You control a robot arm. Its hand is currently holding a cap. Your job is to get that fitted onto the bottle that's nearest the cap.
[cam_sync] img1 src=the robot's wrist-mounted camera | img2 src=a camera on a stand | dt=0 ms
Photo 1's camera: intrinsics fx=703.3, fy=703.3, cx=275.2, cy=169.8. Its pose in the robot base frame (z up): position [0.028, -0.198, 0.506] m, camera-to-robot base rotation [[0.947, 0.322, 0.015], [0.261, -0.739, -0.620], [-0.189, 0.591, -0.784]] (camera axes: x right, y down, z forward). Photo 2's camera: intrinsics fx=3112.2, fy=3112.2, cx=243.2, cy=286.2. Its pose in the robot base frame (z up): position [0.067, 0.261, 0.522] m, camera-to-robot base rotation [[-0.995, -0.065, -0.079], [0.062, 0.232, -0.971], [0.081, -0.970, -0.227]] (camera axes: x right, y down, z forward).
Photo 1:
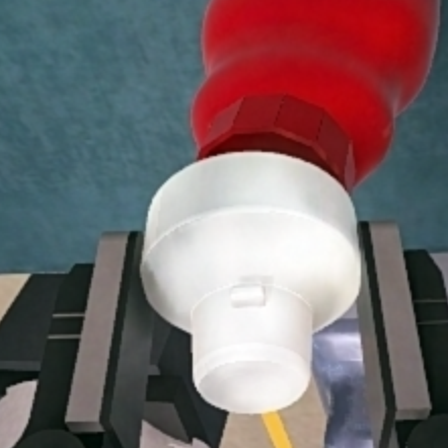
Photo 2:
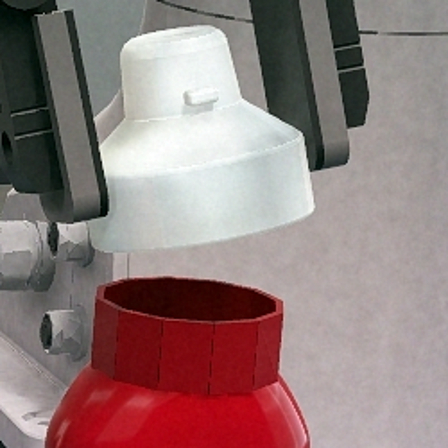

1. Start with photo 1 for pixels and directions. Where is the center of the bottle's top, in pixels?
(268, 193)
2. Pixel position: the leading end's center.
(252, 225)
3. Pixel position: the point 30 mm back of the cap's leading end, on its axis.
(252, 358)
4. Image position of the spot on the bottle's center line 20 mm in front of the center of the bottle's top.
(248, 256)
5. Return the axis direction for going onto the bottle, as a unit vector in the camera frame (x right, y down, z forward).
[0.19, -0.59, 0.78]
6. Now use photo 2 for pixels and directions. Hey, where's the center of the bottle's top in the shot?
(189, 299)
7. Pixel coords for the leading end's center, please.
(203, 228)
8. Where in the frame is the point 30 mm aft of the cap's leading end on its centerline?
(176, 67)
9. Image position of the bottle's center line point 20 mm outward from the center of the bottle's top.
(198, 193)
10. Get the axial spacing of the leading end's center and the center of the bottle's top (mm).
14 mm
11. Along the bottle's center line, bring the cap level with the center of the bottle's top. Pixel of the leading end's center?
(197, 303)
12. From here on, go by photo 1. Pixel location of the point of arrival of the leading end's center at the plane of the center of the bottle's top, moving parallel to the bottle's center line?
(266, 182)
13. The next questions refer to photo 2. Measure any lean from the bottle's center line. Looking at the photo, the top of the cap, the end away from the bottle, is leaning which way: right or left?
left
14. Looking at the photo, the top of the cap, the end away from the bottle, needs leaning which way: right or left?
right
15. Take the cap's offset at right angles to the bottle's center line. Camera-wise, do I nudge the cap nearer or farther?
farther
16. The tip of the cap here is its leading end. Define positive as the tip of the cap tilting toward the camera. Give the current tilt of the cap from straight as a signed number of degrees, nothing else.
3
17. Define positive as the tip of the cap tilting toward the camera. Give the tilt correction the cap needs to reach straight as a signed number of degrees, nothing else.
-3
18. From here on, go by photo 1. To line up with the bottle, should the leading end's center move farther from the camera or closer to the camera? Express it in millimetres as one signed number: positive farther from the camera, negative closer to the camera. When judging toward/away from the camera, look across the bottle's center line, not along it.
+3
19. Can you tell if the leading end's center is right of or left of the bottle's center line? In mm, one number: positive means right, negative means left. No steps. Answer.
-1
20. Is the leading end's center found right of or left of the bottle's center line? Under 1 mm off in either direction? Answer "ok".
Left
